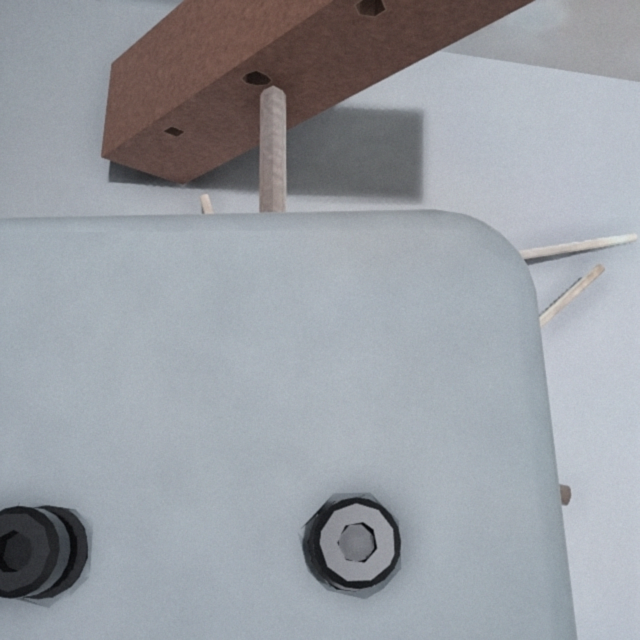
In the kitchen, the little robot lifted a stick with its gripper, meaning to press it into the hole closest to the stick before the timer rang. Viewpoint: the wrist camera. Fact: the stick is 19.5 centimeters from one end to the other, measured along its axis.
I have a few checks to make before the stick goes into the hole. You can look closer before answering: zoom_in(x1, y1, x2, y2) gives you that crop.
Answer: zoom_in(220, 50, 390, 220)
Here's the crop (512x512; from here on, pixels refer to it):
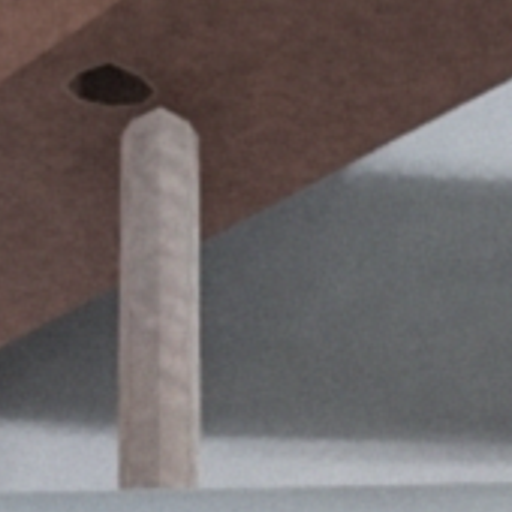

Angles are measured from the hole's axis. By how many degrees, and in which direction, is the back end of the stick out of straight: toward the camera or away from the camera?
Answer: 9°, toward the camera

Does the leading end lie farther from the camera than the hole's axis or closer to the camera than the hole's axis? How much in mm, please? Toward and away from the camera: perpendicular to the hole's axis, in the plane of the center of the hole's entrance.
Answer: Farther, 1.2 mm

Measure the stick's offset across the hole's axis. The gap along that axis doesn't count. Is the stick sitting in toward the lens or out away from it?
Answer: out

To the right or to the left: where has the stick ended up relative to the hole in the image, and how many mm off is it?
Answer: To the right, 4.9 mm

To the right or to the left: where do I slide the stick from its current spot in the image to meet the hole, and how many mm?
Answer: To the left, 4.9 mm
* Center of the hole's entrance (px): (110, 88)
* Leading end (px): (159, 135)
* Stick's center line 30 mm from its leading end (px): (159, 413)
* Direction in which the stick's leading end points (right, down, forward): [-0.02, -0.93, 0.36]
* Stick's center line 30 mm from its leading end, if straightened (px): (141, 435)
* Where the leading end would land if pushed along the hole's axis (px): (161, 100)
